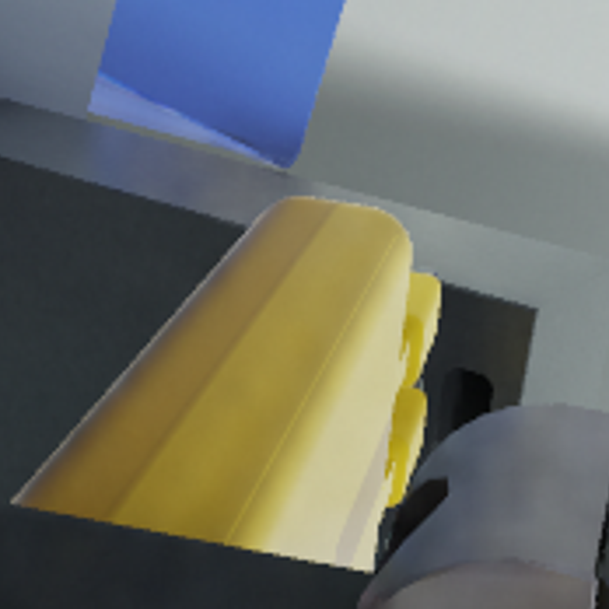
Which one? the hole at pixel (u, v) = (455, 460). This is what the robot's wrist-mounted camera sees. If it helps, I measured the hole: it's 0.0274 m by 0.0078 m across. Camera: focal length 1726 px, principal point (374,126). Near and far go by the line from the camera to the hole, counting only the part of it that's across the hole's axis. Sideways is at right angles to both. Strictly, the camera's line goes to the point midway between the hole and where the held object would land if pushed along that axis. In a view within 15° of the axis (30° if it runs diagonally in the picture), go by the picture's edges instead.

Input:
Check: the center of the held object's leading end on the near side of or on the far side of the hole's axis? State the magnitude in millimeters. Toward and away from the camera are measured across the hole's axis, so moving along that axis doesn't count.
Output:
near side, 10 mm

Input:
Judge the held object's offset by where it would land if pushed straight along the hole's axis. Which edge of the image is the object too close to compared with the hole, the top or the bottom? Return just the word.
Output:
top

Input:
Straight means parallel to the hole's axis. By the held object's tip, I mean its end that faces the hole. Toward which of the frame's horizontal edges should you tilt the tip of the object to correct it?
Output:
Toward the bottom edge

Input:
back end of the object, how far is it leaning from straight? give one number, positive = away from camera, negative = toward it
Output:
-10°

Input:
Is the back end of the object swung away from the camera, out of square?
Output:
No

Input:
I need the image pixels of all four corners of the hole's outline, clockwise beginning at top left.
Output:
(446,363), (495,378), (463,556), (415,539)

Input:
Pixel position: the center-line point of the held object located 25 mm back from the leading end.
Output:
(390,412)

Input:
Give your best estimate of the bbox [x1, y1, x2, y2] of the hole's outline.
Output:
[415, 363, 495, 556]

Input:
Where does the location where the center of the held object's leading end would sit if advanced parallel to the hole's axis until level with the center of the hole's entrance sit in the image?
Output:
(452,328)

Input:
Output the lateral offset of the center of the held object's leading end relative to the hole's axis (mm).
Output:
19 mm
